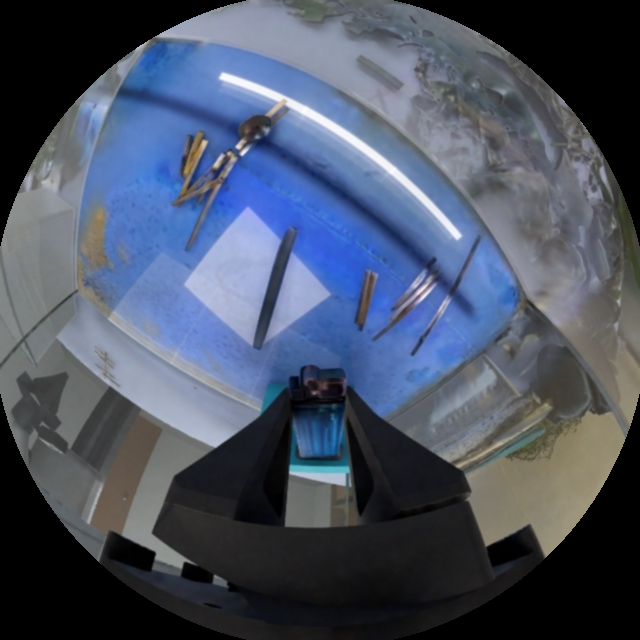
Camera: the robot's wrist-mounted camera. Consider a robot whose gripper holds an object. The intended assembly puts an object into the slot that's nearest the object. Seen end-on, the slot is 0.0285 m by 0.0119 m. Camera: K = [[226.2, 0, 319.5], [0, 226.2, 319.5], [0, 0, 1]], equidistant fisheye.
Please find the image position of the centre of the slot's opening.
[319, 451]
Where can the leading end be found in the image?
[319, 451]
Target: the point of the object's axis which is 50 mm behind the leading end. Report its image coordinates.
[318, 416]
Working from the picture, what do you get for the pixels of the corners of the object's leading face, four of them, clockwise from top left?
[300, 445], [336, 443], [338, 456], [300, 458]
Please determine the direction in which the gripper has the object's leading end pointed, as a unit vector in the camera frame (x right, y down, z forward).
[0.01, 0.83, 0.55]
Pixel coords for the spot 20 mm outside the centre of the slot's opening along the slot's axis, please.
[318, 439]
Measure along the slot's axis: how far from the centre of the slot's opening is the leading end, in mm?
1 mm
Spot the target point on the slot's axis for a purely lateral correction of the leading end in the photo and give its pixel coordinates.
[319, 450]
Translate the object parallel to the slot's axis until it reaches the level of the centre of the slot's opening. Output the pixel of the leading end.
[319, 451]
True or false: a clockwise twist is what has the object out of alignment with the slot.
False
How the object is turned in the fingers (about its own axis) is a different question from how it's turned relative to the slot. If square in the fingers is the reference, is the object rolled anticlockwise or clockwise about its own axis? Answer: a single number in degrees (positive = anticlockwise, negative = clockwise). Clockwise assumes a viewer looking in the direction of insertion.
2
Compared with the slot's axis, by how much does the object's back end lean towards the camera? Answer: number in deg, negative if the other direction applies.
0
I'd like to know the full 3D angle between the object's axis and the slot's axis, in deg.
1 degree
